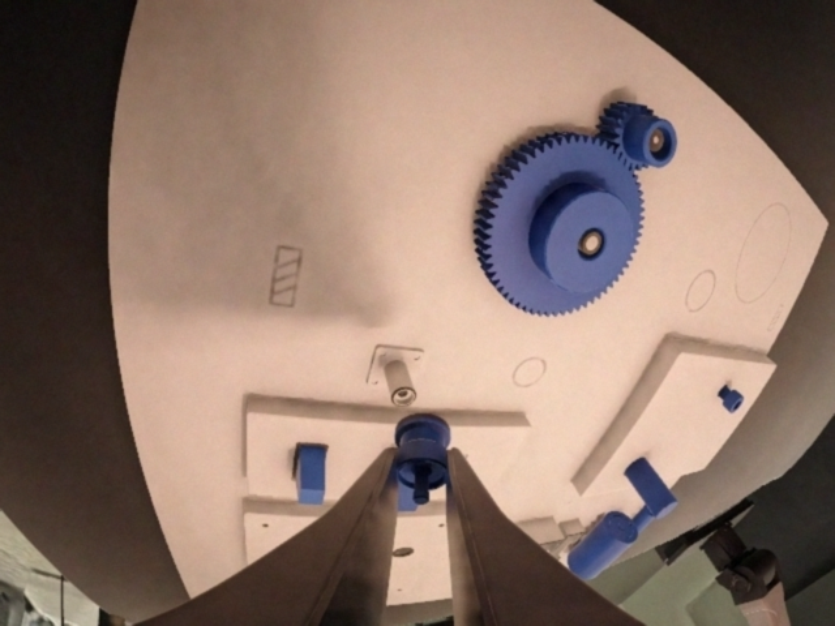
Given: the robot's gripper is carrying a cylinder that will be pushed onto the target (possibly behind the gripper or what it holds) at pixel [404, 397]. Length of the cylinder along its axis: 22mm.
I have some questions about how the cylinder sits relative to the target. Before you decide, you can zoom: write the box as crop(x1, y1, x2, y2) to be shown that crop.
crop(320, 340, 570, 590)
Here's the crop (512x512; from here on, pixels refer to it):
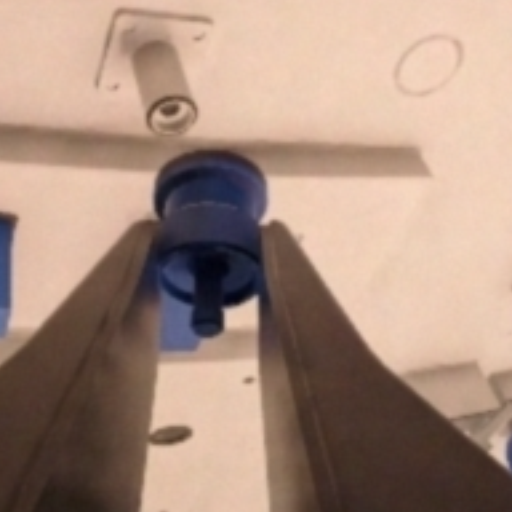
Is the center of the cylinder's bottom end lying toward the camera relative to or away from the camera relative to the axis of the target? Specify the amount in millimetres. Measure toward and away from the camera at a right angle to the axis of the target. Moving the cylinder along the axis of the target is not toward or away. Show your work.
Leading end at (210, 187), target at (172, 118)
Gap along the axis ≈ 24.7 mm
Pushed straight on, it lands at (172, 70)
Its miss has a component of 45.7 px toward the camera
Scale that way ≈ 4.81 px/mm
Offset = 45.7 / 4.81 = 9.5 mm
=> toward, 9.5 mm
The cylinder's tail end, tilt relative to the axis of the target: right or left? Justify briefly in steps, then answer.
Leading end at (210, 187)
20 mm back along its center line: (207, 313)
If it were straight, that would be at (252, 311)
The difference has a component of 43.7 px left
At about 8.93 px/mm, that's 43.7 / 8.93 = 4.9 mm
Its tail end leans asin(4.9 / 20) = 14° that way, so its leading end points right
=> left
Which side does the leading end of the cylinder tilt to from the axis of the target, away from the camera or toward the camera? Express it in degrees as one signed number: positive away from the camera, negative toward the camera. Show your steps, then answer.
If it were straight, the cylinder would be seen about 49° from end-on
It's seen about 46° from end-on
Its tail end leans 49 - 46 = 3° toward the camera, so its leading end points away from the camera
=> 3
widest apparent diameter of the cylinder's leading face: 113 px
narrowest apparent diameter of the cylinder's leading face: 77 px
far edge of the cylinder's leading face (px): (221, 223)
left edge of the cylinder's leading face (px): (155, 194)
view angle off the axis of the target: 43 degrees
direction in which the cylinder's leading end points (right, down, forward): [0.03, -0.49, 0.87]
